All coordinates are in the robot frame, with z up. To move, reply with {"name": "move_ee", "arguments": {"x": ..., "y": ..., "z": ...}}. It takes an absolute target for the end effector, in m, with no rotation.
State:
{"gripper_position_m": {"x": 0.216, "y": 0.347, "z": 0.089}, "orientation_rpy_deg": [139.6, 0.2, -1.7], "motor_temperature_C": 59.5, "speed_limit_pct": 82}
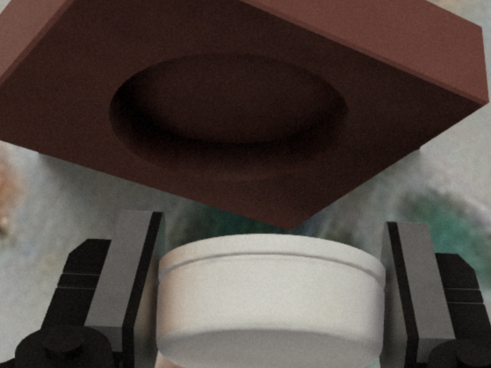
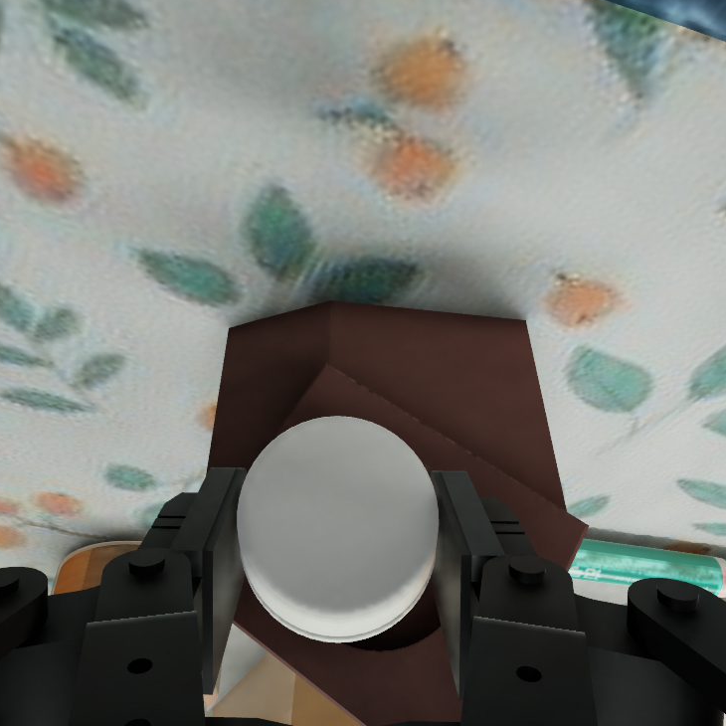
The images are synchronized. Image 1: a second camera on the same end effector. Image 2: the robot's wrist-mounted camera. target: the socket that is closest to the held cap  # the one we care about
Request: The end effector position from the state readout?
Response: {"x": 0.216, "y": 0.347, "z": 0.089}

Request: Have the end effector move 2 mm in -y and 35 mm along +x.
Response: {"name": "move_ee", "arguments": {"x": 0.251, "y": 0.345, "z": 0.089}}
